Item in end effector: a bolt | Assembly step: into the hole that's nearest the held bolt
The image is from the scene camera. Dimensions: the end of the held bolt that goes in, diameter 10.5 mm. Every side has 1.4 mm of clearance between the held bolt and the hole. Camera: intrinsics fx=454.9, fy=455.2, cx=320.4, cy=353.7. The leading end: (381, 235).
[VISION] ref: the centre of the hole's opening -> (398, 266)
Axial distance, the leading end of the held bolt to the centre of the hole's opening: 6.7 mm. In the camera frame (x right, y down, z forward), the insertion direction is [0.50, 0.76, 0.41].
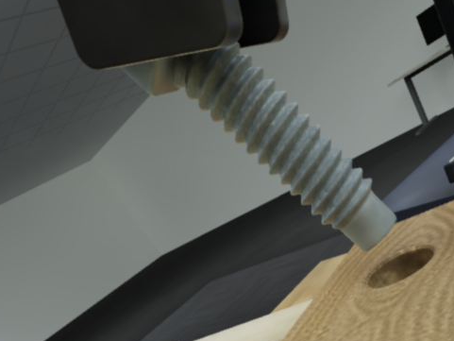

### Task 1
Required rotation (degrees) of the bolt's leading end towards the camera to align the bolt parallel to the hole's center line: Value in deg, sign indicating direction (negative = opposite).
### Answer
-4
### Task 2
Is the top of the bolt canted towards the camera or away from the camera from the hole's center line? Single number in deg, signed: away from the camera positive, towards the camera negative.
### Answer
4
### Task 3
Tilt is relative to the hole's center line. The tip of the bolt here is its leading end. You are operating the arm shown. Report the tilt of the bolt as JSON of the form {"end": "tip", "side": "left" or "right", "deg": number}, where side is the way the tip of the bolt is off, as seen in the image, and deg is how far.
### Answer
{"end": "tip", "side": "right", "deg": 18}
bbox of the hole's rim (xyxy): [366, 246, 432, 287]
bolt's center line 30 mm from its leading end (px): (251, 108)
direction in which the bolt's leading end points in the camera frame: [0.74, 0.62, 0.26]
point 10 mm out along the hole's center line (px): (374, 218)
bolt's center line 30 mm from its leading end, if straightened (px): (294, 64)
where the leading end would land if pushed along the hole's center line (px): (396, 266)
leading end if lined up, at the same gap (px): (382, 234)
